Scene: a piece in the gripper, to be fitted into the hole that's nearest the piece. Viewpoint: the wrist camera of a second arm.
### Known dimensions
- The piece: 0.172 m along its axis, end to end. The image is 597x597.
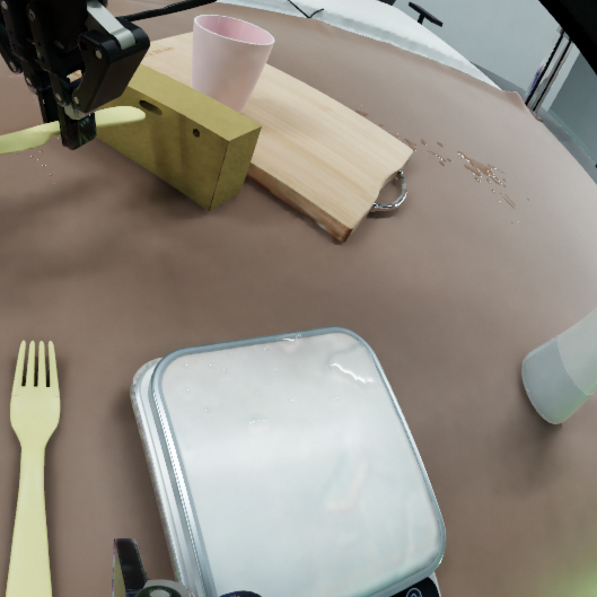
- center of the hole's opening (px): (150, 107)
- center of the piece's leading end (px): (140, 111)
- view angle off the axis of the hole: 46.1°
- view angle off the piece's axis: 42.2°
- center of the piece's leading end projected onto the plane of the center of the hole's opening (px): (148, 109)
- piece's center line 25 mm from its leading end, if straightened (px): (117, 120)
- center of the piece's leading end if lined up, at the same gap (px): (142, 110)
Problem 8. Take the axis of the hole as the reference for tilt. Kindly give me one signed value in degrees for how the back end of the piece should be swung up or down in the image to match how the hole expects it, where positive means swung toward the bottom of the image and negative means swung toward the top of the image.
+7.5°
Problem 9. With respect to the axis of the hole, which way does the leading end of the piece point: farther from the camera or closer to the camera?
farther
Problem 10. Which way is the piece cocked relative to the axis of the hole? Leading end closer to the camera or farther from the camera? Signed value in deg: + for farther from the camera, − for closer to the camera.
+5.7
